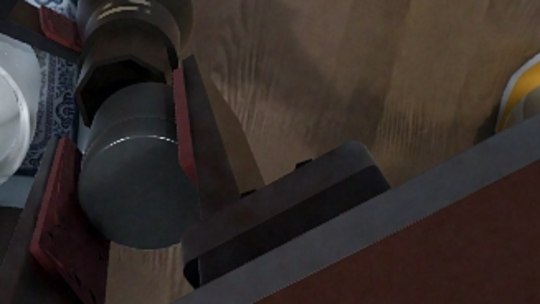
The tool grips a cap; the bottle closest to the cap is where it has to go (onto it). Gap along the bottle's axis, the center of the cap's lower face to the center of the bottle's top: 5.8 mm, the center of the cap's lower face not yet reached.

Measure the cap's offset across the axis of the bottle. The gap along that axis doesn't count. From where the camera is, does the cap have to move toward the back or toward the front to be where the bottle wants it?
front
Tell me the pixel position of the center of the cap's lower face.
(151, 138)
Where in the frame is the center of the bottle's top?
(123, 99)
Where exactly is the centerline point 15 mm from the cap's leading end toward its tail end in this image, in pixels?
(149, 167)
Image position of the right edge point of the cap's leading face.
(211, 144)
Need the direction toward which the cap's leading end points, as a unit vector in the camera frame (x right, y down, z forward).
[0.01, -0.33, 0.94]
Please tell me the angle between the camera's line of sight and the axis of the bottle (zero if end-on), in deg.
25
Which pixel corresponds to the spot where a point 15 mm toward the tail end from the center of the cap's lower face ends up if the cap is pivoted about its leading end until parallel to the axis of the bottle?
(150, 170)
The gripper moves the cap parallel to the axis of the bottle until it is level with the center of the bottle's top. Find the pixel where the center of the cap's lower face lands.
(151, 128)
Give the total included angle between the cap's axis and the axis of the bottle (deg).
2
